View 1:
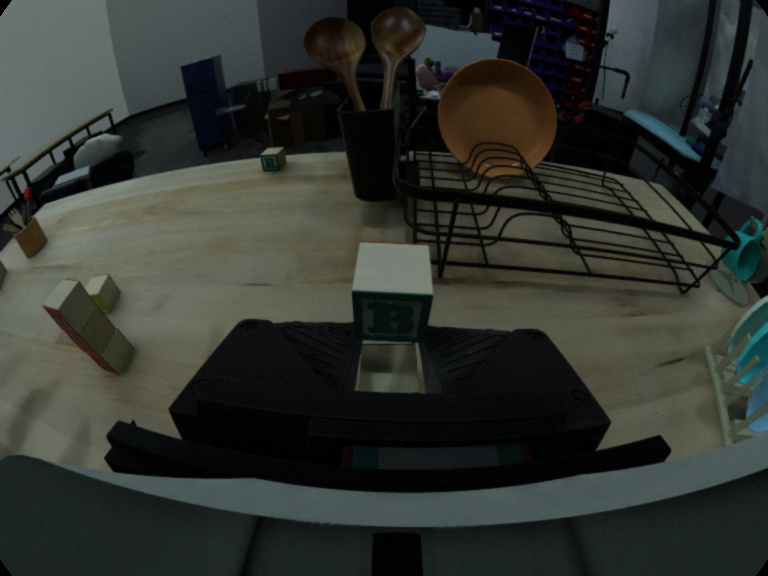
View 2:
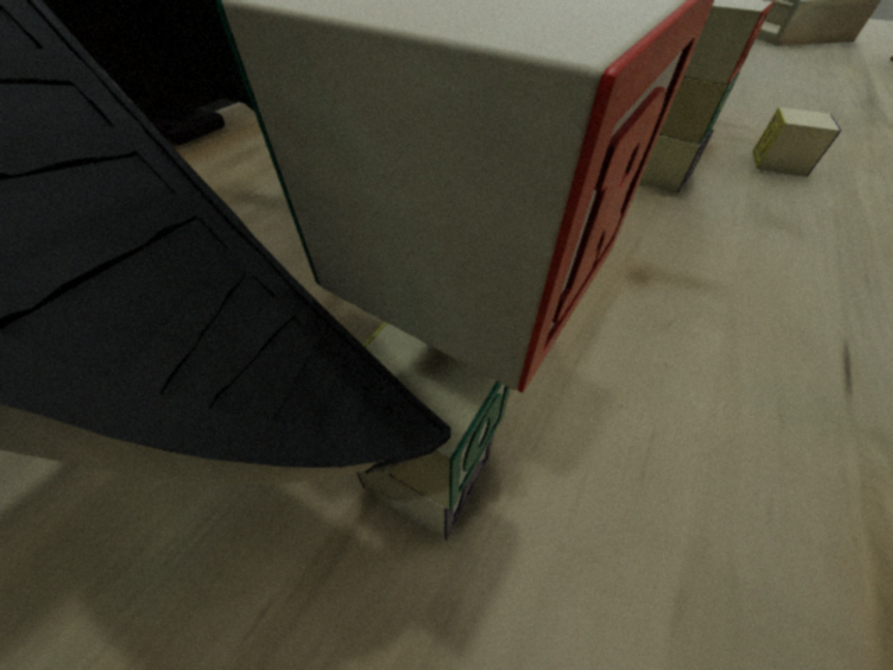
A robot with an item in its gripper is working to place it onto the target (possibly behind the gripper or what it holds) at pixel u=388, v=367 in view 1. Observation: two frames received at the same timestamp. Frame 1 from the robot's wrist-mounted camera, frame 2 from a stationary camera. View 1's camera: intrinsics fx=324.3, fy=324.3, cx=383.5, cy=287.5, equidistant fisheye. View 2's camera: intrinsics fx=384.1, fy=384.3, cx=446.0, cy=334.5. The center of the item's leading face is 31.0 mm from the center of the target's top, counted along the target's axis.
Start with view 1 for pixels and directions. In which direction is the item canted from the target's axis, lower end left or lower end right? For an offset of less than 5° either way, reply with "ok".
ok
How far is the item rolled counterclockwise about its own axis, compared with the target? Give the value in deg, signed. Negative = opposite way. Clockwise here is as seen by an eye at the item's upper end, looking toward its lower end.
-3
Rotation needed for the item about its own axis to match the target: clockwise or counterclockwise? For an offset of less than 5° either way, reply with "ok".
ok
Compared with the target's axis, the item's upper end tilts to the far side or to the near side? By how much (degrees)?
1° to the far side
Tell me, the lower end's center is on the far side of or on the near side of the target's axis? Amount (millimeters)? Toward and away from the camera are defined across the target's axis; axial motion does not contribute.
9 mm to the far side
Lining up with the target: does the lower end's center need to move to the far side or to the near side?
near side
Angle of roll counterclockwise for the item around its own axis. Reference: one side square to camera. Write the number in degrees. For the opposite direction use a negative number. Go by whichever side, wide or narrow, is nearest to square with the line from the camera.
1
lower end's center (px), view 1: [390, 314]
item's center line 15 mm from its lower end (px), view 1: [392, 291]
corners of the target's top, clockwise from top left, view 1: [360, 343], [415, 342], [419, 393], [358, 394]
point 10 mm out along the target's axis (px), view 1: [388, 357]
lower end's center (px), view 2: [471, 266]
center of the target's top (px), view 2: [425, 367]
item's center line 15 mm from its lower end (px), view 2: [477, 159]
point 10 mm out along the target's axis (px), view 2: [423, 335]
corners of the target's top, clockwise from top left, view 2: [405, 299], [520, 348], [453, 462], [321, 387]
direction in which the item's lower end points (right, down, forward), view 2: [0.00, 0.63, 0.77]
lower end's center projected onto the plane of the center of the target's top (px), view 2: [463, 389]
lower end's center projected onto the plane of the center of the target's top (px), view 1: [389, 352]
